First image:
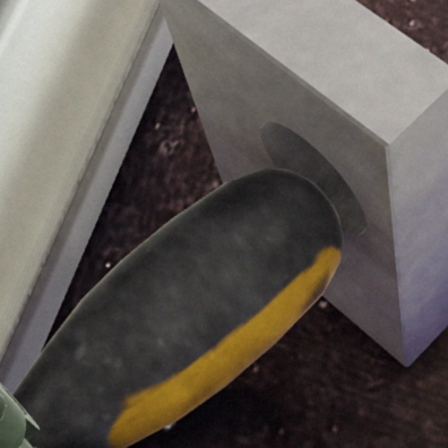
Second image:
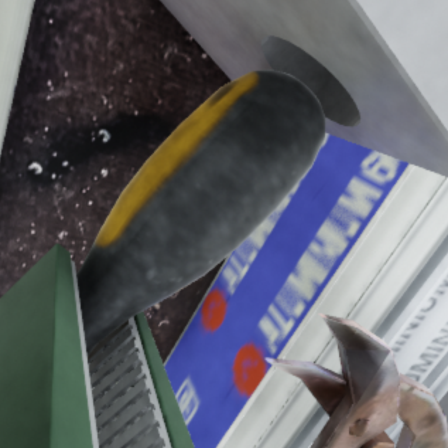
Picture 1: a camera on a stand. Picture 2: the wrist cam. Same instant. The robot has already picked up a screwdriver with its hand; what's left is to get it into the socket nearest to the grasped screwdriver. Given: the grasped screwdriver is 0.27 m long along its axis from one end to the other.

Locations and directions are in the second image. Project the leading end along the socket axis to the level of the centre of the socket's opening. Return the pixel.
x=303, y=87

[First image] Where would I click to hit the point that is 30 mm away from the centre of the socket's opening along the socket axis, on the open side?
x=207, y=279

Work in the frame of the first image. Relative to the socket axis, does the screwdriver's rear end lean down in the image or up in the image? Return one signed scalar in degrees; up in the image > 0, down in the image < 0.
3

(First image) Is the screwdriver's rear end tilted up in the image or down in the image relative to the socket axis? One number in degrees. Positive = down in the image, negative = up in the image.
-3

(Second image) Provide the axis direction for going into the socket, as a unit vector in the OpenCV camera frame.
[0.69, -0.71, -0.14]

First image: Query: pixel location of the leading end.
x=320, y=199

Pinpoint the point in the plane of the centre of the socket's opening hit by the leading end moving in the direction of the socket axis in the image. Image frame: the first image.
x=322, y=197

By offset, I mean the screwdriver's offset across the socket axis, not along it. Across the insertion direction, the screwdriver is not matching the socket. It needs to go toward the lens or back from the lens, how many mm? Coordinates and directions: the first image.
Toward the lens, 3.5 mm.

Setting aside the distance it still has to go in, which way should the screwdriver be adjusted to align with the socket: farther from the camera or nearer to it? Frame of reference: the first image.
Nearer

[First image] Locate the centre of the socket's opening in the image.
x=312, y=179

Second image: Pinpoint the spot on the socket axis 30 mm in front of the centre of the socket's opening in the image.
x=219, y=172

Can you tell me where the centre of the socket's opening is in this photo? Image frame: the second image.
x=307, y=82

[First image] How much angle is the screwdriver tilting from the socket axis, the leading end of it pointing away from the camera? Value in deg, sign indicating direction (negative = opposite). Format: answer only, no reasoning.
4

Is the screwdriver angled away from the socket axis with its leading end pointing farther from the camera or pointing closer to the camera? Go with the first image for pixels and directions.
farther

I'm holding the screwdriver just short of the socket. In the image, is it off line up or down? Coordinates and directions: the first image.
down

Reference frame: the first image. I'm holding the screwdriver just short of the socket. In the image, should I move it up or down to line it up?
up

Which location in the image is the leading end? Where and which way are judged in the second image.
x=301, y=89

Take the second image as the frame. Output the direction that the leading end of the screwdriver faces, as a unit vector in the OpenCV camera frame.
[0.69, -0.72, -0.05]

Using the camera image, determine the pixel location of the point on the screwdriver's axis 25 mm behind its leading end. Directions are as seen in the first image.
x=231, y=275

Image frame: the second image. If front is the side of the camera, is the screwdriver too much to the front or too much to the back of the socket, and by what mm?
Too much to the back, 5.4 mm.

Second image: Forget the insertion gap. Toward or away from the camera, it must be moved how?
Toward the camera
